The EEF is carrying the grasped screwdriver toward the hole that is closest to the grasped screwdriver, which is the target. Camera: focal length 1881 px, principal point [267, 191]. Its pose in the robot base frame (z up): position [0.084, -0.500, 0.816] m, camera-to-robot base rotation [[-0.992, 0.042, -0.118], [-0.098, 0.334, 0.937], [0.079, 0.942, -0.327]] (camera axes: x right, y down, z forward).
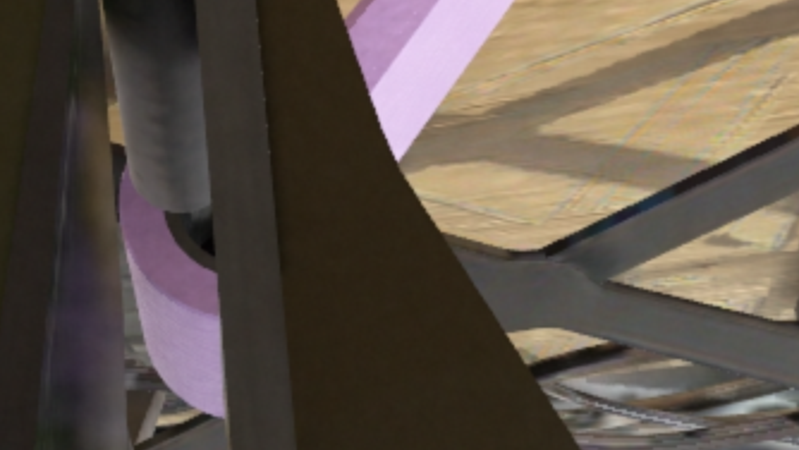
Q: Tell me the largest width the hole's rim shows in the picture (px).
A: 136 px
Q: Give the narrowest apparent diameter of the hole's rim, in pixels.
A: 128 px
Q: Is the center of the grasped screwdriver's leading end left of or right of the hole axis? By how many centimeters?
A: Left, 0.5 cm
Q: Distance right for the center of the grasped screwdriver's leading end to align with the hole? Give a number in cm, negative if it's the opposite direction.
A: 0.5
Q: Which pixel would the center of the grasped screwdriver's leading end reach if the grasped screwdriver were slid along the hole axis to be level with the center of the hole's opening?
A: [189, 239]
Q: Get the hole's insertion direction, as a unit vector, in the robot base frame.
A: [-0.09, 1.00, 0.00]
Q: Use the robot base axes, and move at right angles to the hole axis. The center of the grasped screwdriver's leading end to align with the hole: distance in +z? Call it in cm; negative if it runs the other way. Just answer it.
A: -0.3
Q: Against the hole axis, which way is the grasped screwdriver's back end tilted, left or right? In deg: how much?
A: 0°
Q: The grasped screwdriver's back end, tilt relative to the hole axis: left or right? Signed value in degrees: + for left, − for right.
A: 0
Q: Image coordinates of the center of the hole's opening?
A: [245, 198]
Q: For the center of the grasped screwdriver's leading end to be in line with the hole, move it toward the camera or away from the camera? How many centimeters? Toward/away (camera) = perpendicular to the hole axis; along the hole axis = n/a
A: Away, 0.4 cm
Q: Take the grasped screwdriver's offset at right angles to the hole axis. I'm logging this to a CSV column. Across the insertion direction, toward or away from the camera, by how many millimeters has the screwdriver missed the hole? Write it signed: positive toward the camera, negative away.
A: 4
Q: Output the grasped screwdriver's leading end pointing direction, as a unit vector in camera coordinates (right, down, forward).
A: [0.00, 0.37, 0.93]
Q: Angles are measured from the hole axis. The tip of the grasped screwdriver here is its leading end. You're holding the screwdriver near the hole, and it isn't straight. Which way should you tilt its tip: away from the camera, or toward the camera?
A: away
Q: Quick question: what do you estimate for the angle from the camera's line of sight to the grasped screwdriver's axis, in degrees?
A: 23°
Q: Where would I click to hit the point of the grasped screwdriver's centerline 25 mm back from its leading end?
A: [166, 22]
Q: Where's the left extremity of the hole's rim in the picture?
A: [177, 202]
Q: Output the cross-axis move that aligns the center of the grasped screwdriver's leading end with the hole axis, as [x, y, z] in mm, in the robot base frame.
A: [-5.1, -0.5, -3.4]
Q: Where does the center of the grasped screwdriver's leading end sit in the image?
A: [182, 168]
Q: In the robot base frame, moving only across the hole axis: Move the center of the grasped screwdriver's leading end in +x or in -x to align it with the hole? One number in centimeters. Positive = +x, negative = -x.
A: -0.5
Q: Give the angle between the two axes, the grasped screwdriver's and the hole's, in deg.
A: 3°
